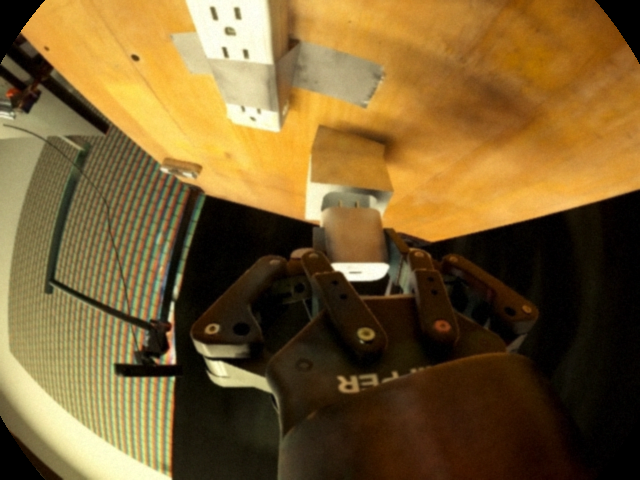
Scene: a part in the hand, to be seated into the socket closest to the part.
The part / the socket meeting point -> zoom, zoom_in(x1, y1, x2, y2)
zoom_in(250, 140, 430, 320)
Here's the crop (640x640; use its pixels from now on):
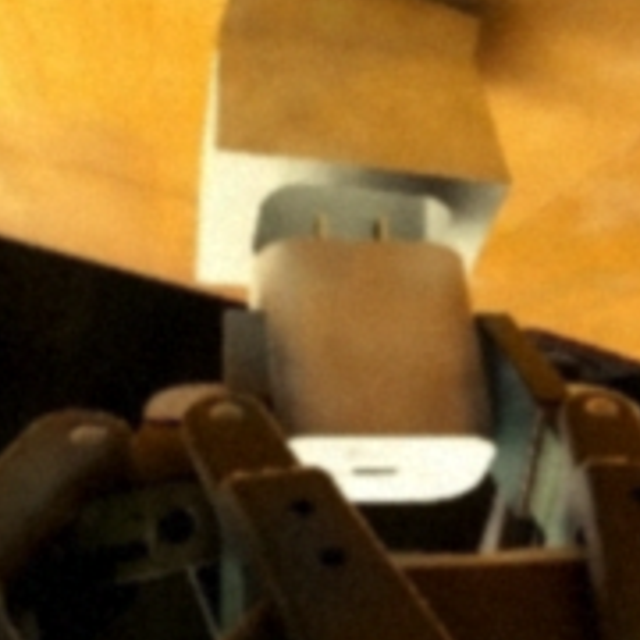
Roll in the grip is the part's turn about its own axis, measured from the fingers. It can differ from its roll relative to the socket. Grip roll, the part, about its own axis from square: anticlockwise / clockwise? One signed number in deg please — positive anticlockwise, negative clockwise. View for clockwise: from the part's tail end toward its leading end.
-1
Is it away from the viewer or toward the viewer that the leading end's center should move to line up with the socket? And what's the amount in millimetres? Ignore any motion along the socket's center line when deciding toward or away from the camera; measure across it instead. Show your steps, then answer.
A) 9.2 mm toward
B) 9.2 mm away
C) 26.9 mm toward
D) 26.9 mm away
Leading end at (348, 219), socket at (351, 235)
Gap along the axis ≈ 4.1 mm
Pushed straight in, it lands at (347, 206)
Its miss has a component of 29.8 px toward the viewer
Scale that way ≈ 3.24 px/mm
Offset = 29.8 / 3.24 = 9.2 mm
Answer: B
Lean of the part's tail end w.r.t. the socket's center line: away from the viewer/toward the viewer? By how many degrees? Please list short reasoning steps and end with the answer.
Leading end at (348, 219)
50 mm back along its center line: (371, 433)
If it were straight, that would be at (369, 421)
The difference has a component of 13.4 px away from the viewer
At about 2.94 px/mm, that's 13.4 / 2.94 = 4.6 mm
Its tail end leans asin(4.6 / 50) = 5° that way, so its leading end points toward the viewer
Answer: Away, 5°
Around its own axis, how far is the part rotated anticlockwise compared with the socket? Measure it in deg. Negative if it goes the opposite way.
4
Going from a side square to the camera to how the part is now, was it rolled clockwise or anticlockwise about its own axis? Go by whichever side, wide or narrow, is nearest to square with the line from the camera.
Clockwise
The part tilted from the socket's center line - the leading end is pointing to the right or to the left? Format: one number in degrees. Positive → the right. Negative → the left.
0
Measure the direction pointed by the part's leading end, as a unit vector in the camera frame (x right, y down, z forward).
[-0.02, -0.85, 0.52]
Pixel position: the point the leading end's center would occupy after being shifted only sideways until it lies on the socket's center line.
(353, 249)
